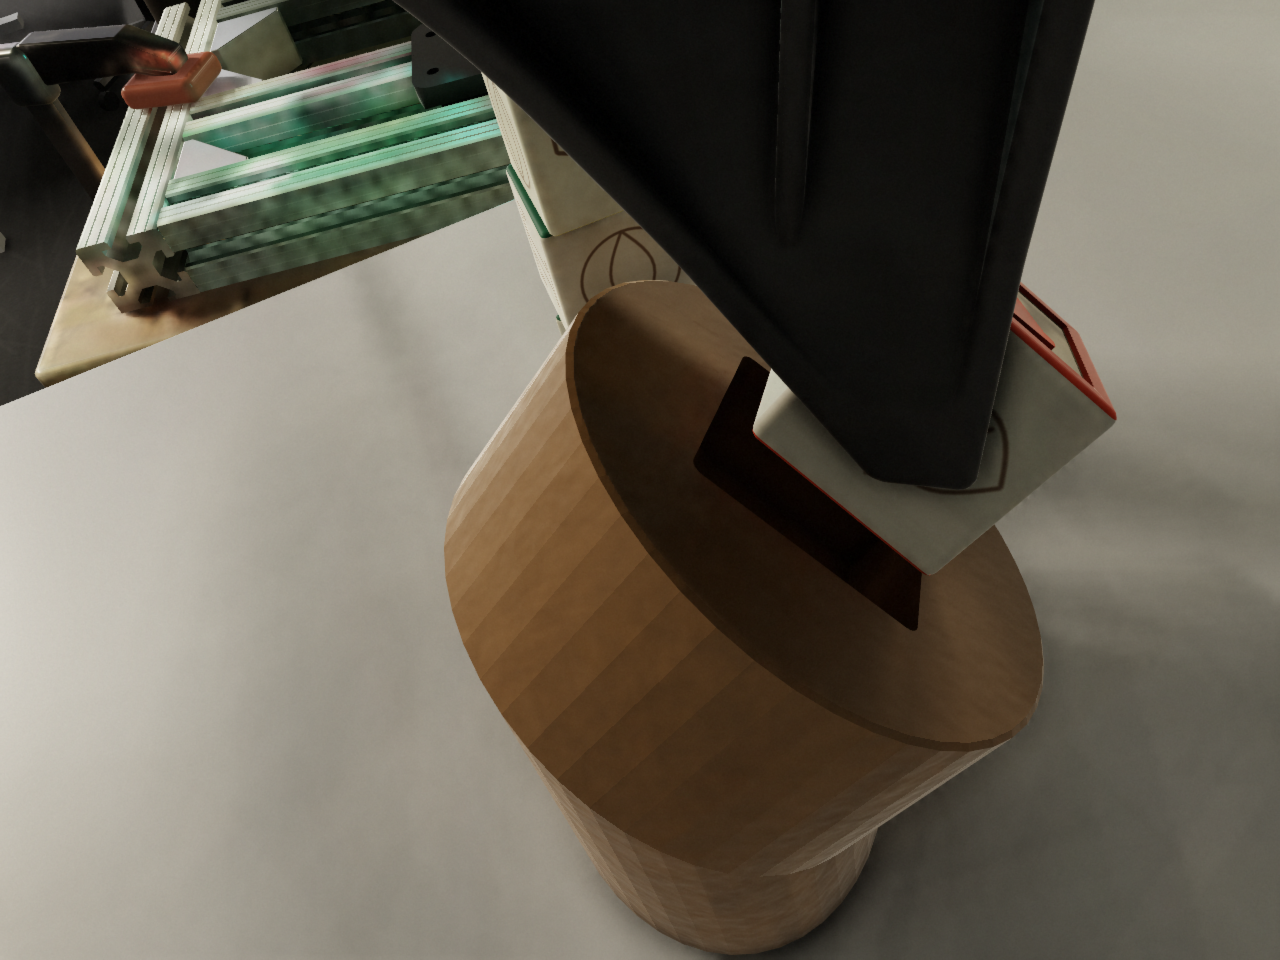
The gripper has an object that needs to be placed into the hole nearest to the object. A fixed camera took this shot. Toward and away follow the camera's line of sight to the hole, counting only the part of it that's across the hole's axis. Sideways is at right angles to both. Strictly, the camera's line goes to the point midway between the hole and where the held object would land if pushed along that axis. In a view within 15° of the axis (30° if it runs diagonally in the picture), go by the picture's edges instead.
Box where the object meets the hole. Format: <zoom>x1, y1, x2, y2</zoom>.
<zoom>450, 270, 1010, 830</zoom>
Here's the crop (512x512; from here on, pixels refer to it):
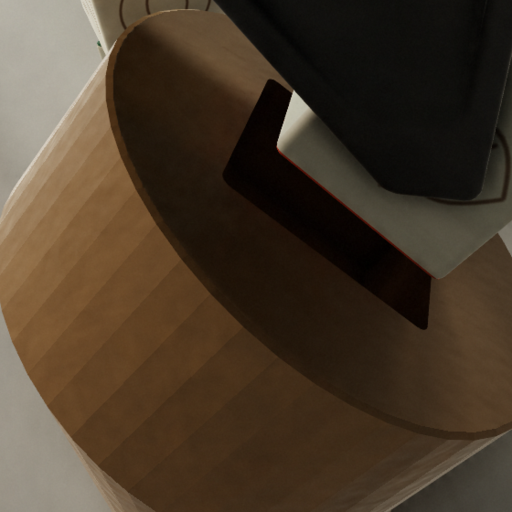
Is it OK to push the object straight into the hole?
No. Tilt the object's back end 5 deg closer to the camera, pivoting on its leading end. Then push it straight in.
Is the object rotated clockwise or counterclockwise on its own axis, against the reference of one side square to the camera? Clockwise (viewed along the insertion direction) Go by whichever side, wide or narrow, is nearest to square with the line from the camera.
Counterclockwise
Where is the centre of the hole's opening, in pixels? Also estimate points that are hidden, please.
[341, 193]
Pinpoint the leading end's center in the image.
[361, 171]
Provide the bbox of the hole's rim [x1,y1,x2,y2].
[219, 75, 436, 335]
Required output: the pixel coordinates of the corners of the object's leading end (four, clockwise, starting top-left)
[294, 73], [433, 189], [439, 287], [271, 150]
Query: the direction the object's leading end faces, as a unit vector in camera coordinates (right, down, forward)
[-0.59, 0.64, 0.49]
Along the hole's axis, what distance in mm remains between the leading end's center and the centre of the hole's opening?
5 mm
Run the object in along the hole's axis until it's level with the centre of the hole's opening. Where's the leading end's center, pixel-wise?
[340, 192]
